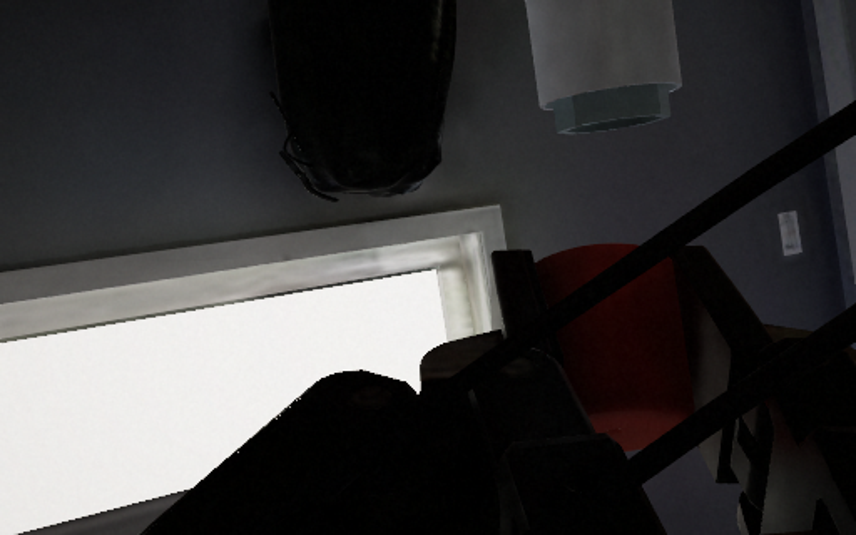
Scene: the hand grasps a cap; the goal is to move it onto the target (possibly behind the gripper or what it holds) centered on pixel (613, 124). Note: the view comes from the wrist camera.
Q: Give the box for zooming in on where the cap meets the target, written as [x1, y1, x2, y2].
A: [350, 20, 800, 470]
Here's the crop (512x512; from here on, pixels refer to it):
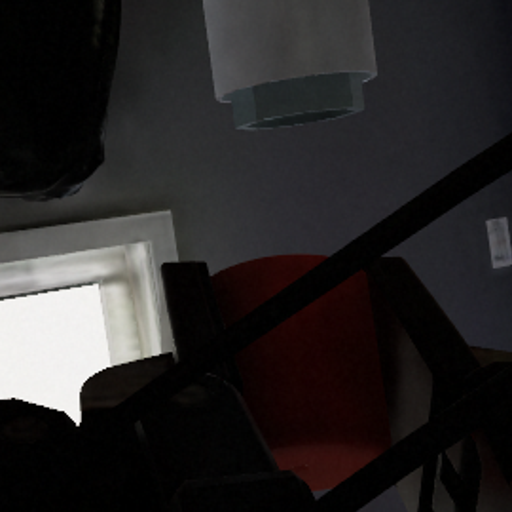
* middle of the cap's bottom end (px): [279, 295]
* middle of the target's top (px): [299, 119]
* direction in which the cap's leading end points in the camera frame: [-0.04, -0.89, 0.45]
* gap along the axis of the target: 25.1 mm
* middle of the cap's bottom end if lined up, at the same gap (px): [321, 289]

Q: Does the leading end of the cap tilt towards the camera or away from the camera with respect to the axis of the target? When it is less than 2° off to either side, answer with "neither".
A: away

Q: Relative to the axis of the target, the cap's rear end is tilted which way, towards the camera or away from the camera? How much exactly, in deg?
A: towards, 28°
